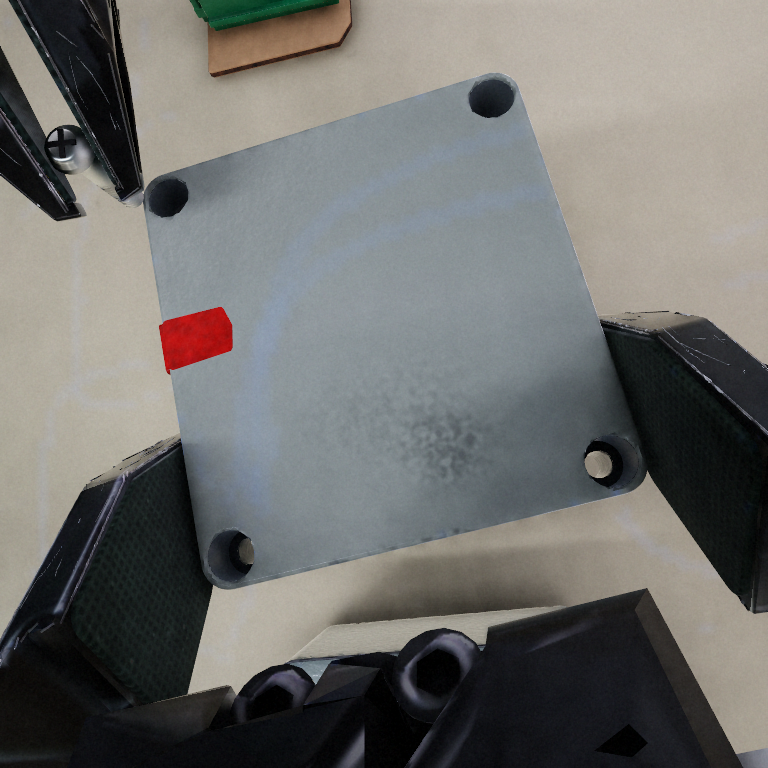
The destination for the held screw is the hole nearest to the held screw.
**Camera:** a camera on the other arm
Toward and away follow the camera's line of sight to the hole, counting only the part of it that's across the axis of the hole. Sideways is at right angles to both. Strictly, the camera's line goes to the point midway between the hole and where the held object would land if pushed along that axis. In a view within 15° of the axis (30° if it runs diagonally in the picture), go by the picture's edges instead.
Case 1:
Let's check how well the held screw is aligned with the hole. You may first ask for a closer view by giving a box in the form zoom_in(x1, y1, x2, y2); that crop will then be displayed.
zoom_in(0, 10, 280, 290)
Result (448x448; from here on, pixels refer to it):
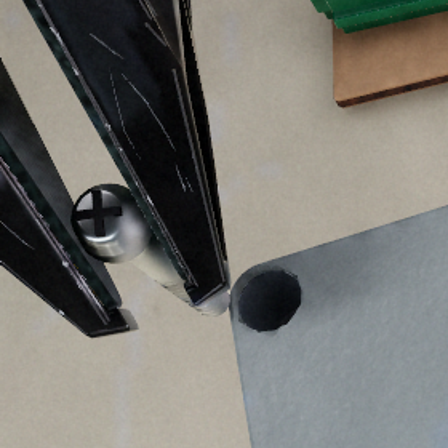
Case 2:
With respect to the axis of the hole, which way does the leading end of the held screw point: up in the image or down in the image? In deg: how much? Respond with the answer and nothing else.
1 deg up
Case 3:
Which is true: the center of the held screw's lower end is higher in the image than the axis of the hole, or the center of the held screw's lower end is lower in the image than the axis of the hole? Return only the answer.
lower
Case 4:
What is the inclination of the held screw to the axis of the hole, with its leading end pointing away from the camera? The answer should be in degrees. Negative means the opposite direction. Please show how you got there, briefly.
If it were straight, the held screw would be seen about 42° from end-on
It's seen about 30° from end-on
Its back end leans 42 - 30 = 12° towards the camera, so its leading end points away from the camera
Final answer: 12
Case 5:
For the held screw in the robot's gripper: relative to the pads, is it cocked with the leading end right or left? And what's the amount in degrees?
9 deg right
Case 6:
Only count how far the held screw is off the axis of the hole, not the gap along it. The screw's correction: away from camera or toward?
Toward the camera.
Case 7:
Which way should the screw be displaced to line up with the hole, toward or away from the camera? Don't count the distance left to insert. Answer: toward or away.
toward
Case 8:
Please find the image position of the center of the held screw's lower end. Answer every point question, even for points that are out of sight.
(215,301)
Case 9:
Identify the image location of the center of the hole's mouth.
(268,298)
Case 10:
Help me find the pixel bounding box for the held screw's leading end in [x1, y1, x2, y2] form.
[197, 284, 233, 319]
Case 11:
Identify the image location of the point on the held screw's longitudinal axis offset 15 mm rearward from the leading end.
(149,251)
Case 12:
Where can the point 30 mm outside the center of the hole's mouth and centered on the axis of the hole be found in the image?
(89,129)
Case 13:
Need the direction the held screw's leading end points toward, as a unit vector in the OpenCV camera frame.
[0.02, 0.02, 1.00]
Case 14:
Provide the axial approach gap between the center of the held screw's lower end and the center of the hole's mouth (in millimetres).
1.6
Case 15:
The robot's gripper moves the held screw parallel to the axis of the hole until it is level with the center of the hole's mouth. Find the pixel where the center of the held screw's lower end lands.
(223,308)
